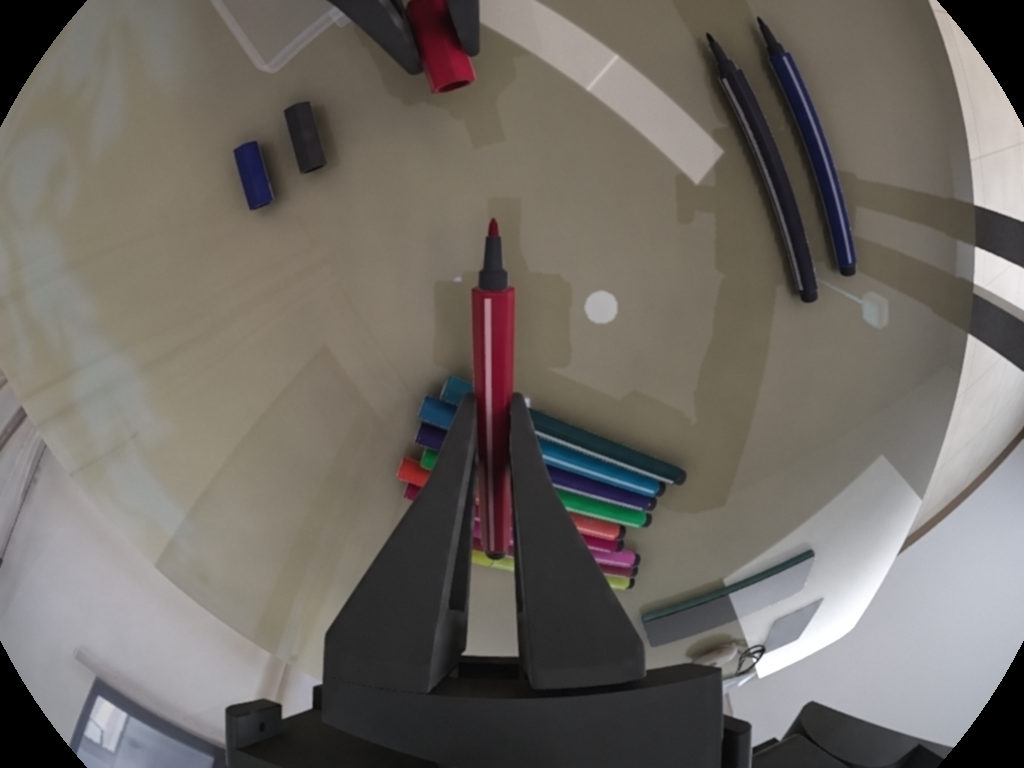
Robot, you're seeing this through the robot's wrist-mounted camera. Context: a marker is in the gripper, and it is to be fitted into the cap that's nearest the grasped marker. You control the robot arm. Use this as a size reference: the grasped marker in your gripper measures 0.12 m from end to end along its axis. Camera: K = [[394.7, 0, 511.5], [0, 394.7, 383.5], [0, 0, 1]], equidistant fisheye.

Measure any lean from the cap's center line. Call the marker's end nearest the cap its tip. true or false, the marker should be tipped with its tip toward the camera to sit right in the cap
true
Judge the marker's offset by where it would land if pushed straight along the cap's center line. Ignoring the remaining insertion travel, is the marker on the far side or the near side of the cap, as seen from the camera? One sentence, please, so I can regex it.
It is on the near side.
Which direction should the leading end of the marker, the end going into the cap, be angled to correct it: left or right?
left
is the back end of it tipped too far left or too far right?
left
